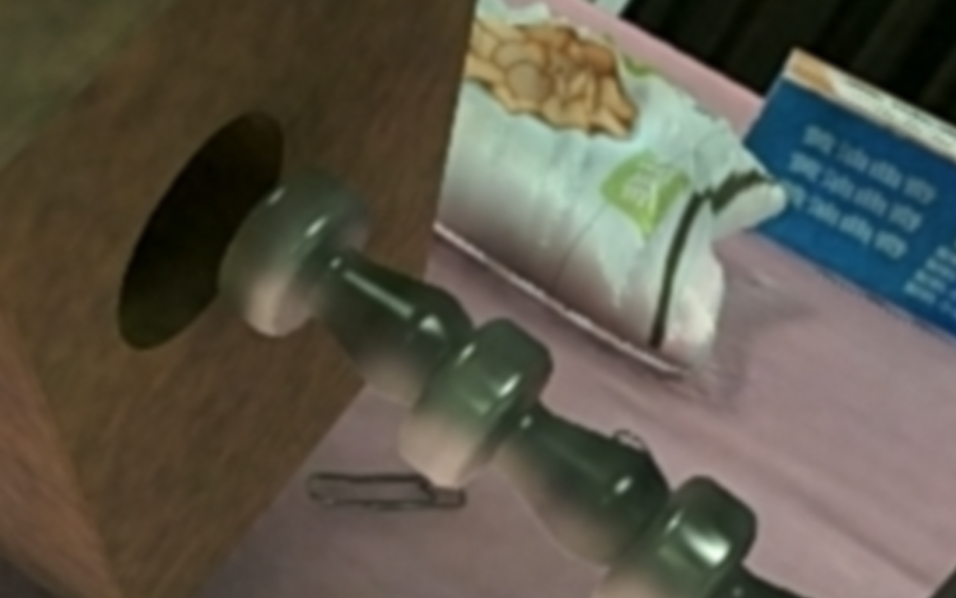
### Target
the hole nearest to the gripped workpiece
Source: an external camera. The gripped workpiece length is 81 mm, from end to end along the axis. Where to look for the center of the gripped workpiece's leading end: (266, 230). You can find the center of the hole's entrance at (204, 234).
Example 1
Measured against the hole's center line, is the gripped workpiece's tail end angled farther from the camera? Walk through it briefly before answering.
If it were straight, the gripped workpiece would be seen about 70° from end-on
It's seen about 71° from end-on
Its tail end leans 71 - 70 = 1° farther from the camera, so its leading end points closer to the camera
So: Yes
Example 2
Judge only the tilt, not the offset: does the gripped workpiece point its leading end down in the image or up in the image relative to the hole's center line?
Up
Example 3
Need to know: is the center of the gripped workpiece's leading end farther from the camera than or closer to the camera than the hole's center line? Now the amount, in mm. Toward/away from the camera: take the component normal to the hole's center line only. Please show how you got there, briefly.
Leading end at (266, 230), hole at (204, 234)
Gap along the axis ≈ 1.8 mm
Pushed straight in, it lands at (245, 217)
Its miss has a component of 27.1 px farther from the camera
Scale that way ≈ 5.61 px/mm
Offset = 27.1 / 5.61 = 4.8 mm
So: Farther, 4.8 mm
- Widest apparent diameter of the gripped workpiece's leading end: 168 px
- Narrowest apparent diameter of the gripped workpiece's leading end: 54 px
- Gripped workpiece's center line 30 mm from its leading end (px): (618, 500)
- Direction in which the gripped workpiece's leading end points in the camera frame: [-0.76, -0.62, 0.19]
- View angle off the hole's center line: 67°
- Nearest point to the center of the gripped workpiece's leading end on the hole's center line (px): (225, 248)
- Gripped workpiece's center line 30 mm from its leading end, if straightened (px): (645, 464)
